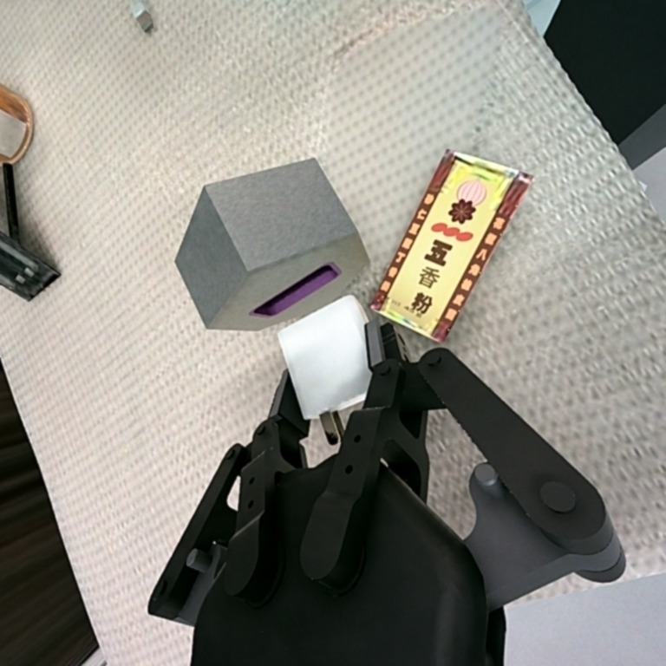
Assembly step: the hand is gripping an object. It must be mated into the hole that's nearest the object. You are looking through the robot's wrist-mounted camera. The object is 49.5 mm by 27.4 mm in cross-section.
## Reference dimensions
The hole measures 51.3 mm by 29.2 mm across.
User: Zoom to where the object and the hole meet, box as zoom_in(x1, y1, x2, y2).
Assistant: zoom_in(180, 260, 410, 490)
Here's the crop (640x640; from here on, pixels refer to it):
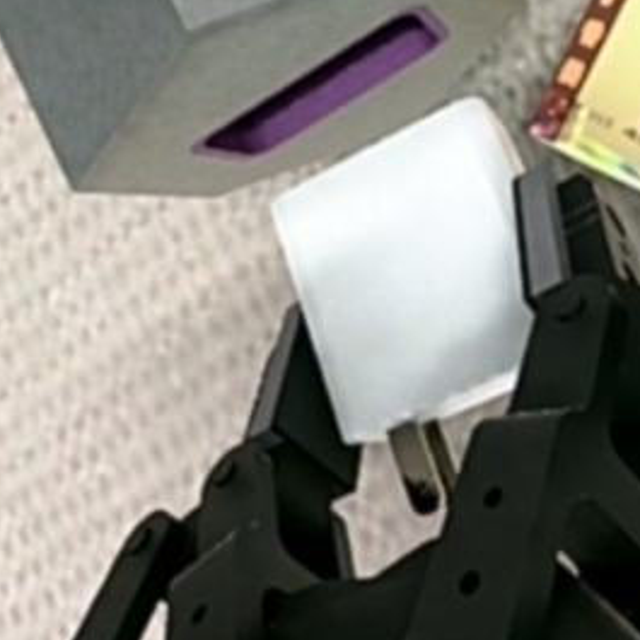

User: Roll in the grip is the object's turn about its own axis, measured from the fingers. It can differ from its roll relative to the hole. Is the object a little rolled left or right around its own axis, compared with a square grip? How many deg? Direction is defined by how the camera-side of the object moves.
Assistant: right, 9.9°

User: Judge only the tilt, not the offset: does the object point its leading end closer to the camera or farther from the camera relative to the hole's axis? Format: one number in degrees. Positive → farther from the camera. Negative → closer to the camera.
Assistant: +13.7

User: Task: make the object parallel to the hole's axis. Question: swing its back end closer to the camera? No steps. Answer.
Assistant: no

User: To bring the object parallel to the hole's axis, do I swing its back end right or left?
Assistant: right

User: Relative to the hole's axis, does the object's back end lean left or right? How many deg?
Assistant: left, 6.6°

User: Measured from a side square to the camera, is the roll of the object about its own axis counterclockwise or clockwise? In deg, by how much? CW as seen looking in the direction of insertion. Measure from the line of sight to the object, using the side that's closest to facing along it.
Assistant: counterclockwise, 14.4°

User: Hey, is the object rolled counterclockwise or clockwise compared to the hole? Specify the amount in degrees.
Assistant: clockwise, 0.6°

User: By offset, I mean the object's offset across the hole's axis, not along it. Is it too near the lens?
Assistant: No

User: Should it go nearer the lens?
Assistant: Yes
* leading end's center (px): [391, 167]
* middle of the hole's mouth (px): [325, 91]
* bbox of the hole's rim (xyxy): [193, 8, 443, 156]
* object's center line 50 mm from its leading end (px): [478, 391]
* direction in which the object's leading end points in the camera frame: [-0.34, -0.87, 0.36]
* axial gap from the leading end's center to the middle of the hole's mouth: 20.6 mm
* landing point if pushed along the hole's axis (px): [347, 84]
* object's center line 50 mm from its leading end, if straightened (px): [505, 379]
